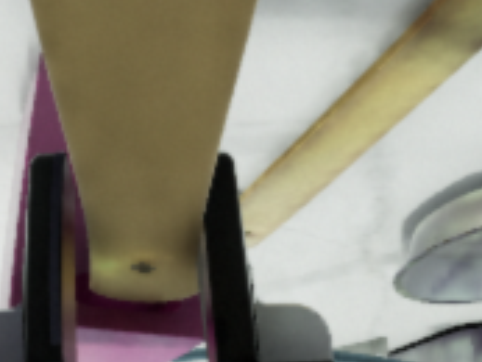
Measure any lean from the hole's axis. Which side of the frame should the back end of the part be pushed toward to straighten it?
Right
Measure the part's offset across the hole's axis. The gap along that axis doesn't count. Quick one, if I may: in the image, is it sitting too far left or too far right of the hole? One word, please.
right
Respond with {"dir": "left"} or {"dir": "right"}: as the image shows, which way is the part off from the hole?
{"dir": "right"}
